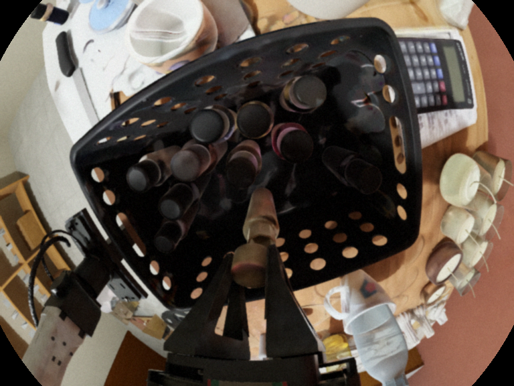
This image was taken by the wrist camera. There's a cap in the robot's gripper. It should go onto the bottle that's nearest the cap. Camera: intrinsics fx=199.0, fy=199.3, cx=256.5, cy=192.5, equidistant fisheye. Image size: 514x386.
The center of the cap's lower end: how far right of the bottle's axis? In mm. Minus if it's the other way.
-5.5
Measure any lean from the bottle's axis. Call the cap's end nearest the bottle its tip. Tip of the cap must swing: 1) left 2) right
1
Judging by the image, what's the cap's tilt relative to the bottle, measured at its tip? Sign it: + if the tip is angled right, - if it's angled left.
4°
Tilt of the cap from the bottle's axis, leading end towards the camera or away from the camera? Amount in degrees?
towards, 3°
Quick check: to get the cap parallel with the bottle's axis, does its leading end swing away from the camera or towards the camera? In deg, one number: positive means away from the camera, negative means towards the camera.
3
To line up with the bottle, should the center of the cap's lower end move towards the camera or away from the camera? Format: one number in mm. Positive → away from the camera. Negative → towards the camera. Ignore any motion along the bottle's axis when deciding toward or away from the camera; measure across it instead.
-0.1
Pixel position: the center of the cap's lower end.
x=253, y=256
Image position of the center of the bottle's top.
x=261, y=245
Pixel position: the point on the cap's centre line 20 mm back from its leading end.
x=250, y=277
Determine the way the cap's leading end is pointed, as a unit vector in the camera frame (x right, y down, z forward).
[0.07, -0.44, 0.90]
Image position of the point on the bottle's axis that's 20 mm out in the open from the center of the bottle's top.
x=261, y=263
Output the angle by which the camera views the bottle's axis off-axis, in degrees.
38°
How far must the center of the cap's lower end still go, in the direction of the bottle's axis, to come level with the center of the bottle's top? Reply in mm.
12.6 mm
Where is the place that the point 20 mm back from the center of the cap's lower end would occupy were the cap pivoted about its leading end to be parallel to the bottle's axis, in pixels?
x=252, y=276
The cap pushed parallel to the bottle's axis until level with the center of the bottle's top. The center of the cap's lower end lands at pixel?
x=253, y=245
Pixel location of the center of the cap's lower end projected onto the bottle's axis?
x=261, y=256
